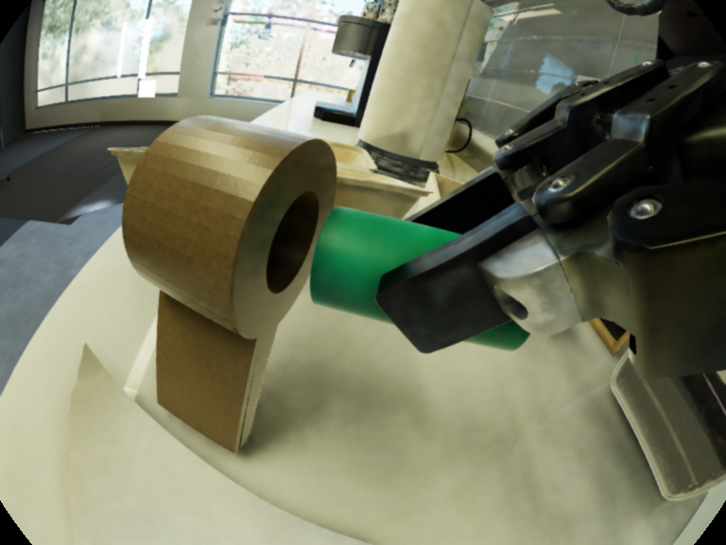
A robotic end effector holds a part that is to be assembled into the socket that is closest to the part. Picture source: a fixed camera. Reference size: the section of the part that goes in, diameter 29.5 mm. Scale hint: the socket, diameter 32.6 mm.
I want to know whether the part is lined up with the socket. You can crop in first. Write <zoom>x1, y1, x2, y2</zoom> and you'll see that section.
<zoom>200, 140, 390, 330</zoom>
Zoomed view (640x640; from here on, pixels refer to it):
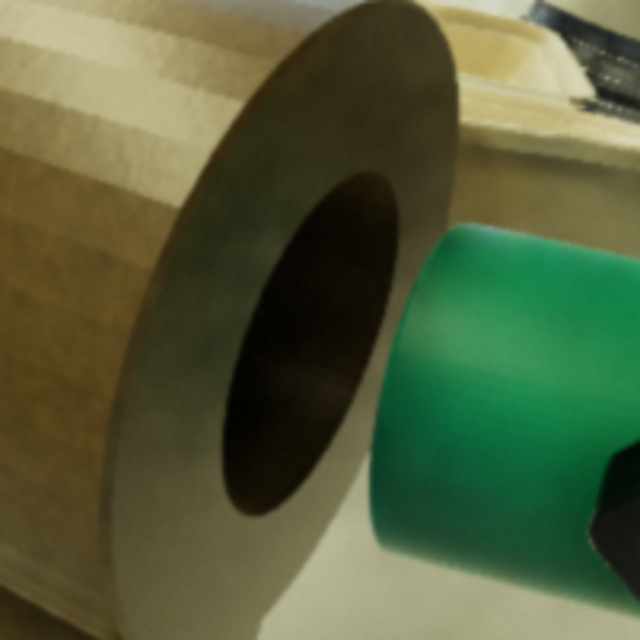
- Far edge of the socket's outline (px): (367, 365)
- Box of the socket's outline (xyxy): [221, 172, 398, 517]
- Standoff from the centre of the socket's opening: 10.7 mm
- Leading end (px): (427, 388)
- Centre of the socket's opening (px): (318, 347)
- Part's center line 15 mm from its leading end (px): (596, 428)

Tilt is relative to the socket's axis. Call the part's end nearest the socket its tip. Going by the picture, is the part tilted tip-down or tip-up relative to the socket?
tip-down
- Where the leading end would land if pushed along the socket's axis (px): (319, 346)
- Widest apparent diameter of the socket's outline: 366 px
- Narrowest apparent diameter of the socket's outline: 126 px
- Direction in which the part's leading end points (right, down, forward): [-0.97, -0.24, 0.11]
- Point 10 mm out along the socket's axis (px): (420, 386)
